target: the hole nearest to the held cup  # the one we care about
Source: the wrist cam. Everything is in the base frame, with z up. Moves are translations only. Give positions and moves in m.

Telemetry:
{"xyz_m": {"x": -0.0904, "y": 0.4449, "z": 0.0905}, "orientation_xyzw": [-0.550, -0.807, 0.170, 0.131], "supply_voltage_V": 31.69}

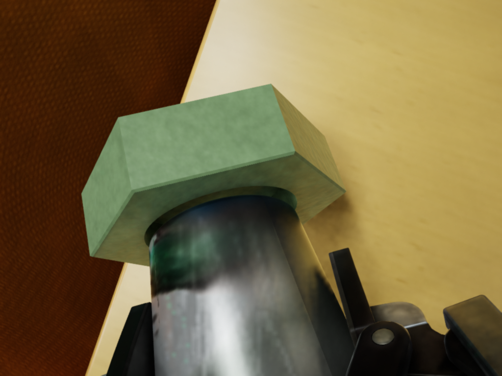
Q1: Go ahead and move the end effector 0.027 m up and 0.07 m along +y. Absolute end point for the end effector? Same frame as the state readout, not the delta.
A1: {"x": -0.0904, "y": 0.5149, "z": 0.1175}
